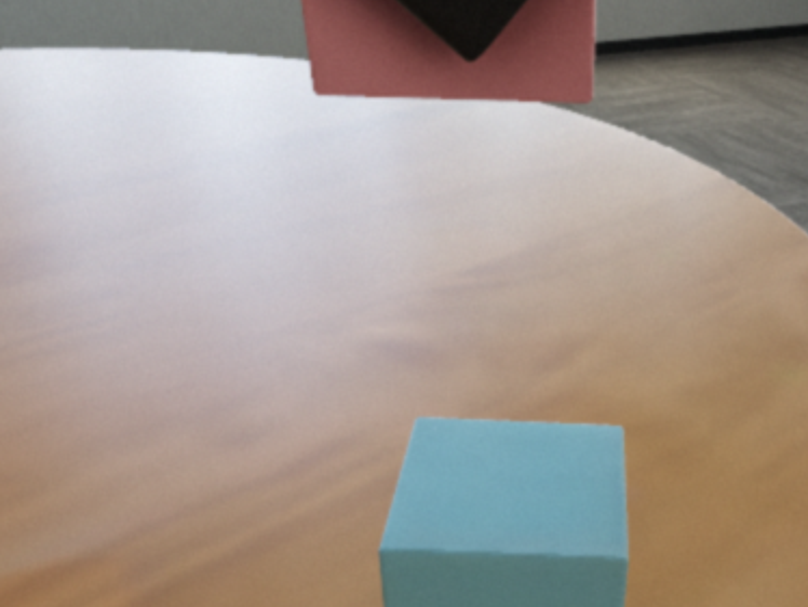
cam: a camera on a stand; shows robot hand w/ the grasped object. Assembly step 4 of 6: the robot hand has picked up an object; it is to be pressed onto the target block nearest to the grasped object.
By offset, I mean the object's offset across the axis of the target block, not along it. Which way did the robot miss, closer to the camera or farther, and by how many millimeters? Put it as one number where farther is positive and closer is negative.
+18 mm
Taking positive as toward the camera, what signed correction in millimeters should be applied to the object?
+18 mm
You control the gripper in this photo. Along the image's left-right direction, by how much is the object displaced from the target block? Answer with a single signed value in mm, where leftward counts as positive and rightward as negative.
+5 mm
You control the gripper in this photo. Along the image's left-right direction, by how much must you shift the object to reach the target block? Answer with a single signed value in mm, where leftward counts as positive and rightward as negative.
-5 mm
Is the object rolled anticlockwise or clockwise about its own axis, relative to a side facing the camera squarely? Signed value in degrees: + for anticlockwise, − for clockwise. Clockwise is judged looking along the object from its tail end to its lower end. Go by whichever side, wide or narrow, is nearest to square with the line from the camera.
-7
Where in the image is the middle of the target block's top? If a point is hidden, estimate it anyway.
[512, 481]
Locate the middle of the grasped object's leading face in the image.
[468, 65]
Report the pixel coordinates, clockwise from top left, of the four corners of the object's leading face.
[367, 32], [595, 39], [592, 105], [312, 97]
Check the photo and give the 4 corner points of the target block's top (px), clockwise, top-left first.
[414, 414], [624, 422], [630, 560], [375, 552]
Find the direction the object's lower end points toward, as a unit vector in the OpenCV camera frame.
[-0.03, 0.83, 0.55]
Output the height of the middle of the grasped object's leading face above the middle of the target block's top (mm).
49 mm
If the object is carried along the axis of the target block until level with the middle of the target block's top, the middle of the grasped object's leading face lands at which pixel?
[476, 409]
